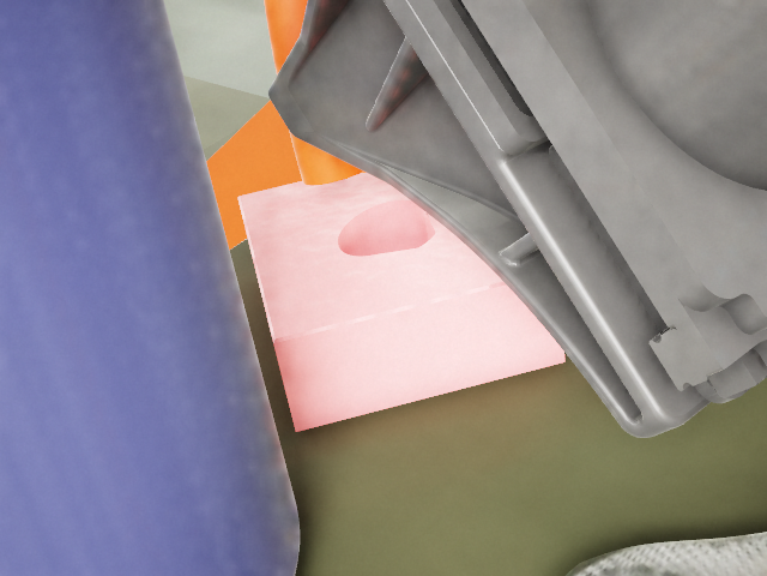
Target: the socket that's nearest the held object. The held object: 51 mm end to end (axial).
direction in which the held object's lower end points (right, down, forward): [0.22, 0.92, 0.33]
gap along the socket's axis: 15.4 mm
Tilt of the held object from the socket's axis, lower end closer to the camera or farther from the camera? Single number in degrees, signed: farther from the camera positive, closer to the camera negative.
-15
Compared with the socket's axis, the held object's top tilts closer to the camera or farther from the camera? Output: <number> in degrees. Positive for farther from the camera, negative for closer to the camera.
15
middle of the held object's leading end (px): (346, 169)
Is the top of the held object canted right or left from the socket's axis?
left
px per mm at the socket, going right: 4.2
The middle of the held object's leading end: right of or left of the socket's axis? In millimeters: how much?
6.4 mm left
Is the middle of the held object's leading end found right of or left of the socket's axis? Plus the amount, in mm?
6.4 mm left
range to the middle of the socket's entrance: 29.2 cm
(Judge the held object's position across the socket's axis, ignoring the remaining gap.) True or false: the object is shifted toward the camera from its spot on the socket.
False
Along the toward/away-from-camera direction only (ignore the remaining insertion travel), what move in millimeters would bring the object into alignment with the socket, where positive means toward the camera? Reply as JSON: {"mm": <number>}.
{"mm": 3.6}
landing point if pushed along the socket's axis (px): (357, 225)
